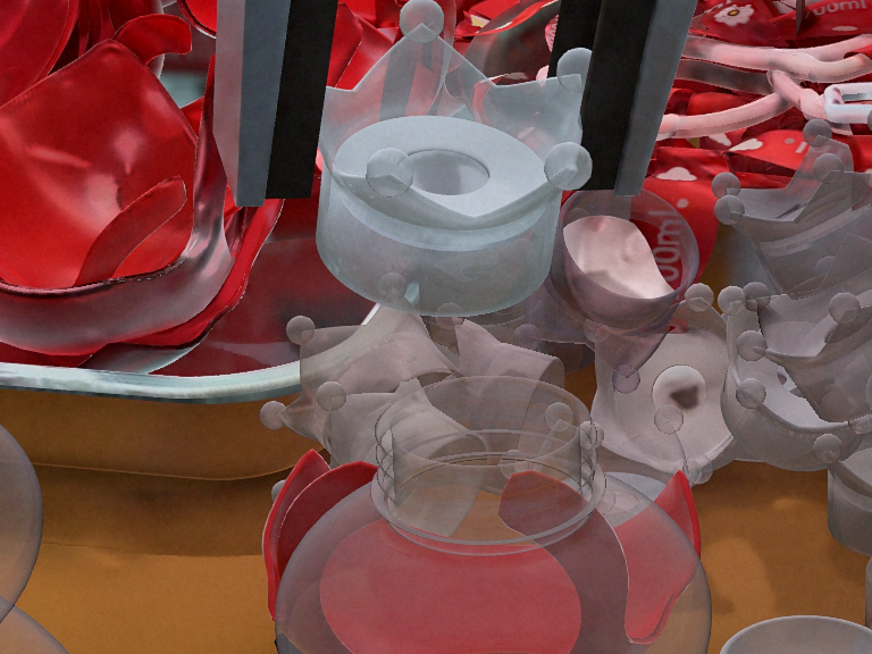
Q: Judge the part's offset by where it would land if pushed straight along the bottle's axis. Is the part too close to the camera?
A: Yes.

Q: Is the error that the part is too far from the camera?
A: No

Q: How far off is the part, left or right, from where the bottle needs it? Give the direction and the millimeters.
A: 7 mm left

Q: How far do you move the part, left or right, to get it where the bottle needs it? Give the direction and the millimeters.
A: 7 mm right

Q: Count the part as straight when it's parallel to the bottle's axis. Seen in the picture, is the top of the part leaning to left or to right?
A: right

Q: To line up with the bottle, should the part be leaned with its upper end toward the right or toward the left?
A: Its upper end should be leaned toward the left.

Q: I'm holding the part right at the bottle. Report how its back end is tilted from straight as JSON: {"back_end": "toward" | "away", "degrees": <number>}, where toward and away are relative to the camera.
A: {"back_end": "toward", "degrees": 12}

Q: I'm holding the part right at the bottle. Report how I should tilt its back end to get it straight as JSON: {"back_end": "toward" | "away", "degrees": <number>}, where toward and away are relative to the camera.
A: {"back_end": "away", "degrees": 12}

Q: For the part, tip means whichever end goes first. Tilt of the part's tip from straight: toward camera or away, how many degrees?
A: Away, 12°
